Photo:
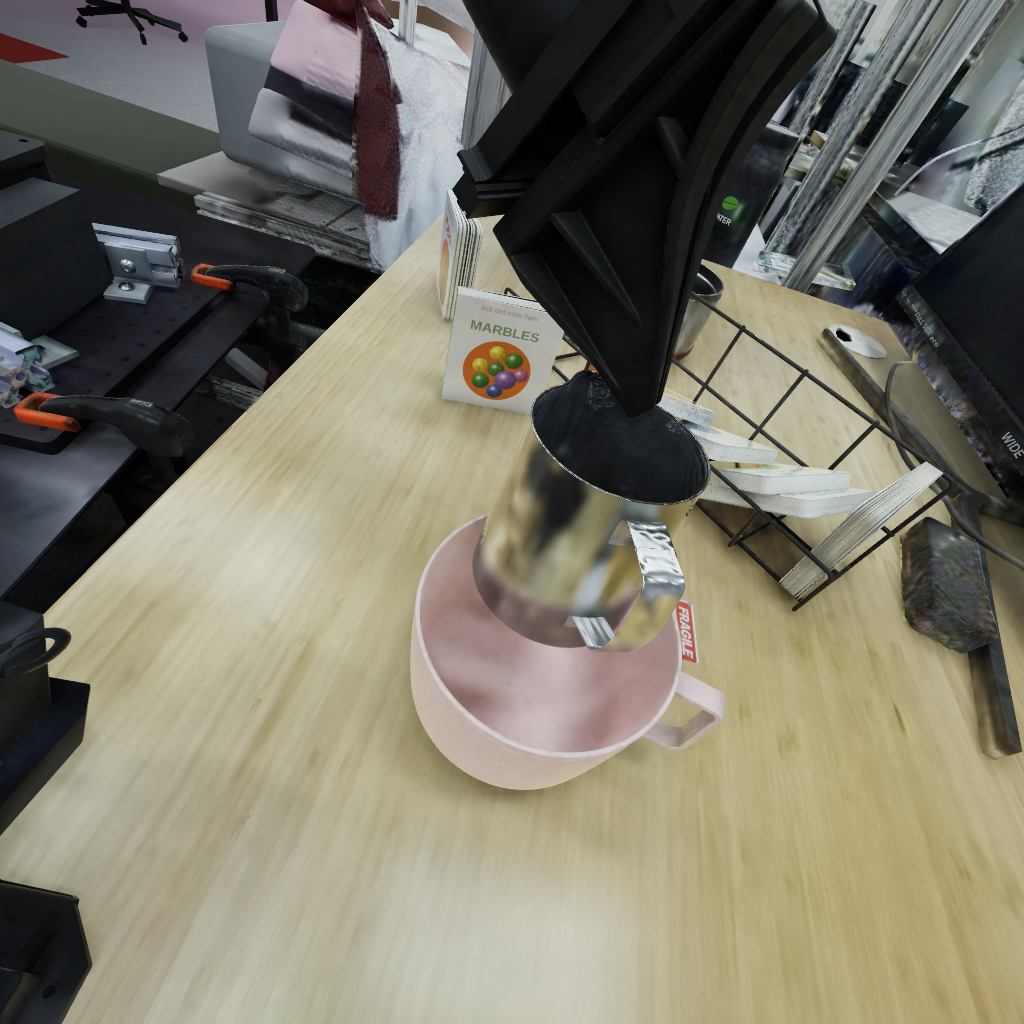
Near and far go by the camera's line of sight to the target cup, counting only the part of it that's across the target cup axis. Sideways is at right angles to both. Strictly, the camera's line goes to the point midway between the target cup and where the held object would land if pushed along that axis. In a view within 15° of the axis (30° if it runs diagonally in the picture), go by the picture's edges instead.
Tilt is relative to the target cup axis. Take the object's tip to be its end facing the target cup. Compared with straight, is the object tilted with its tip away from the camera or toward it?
It's tilted with its tip toward the camera.

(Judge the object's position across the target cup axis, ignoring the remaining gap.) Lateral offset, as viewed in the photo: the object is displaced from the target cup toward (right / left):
Left

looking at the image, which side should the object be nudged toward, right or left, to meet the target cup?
right

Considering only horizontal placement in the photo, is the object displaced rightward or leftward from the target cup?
It's displaced leftward.

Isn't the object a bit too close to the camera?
No

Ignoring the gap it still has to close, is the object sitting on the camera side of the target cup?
No
